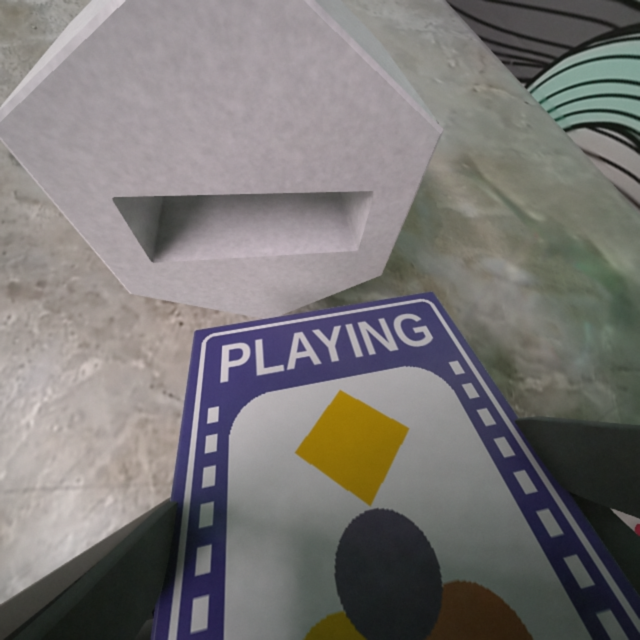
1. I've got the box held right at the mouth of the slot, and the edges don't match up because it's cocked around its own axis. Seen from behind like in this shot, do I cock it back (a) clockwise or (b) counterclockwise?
a
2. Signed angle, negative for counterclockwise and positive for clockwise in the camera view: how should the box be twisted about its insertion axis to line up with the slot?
5.2°
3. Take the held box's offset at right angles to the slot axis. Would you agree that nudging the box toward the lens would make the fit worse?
No
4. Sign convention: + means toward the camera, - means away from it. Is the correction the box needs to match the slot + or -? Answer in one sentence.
The correction is +.
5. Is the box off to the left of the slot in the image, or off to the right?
It's off to the right.
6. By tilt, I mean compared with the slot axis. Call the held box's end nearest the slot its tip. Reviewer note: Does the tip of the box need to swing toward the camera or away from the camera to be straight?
The tip needs to swing 11.7° toward the camera.
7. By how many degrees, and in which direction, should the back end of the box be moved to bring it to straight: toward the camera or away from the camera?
11.7°, away from the camera
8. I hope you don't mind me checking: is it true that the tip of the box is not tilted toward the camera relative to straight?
Yes
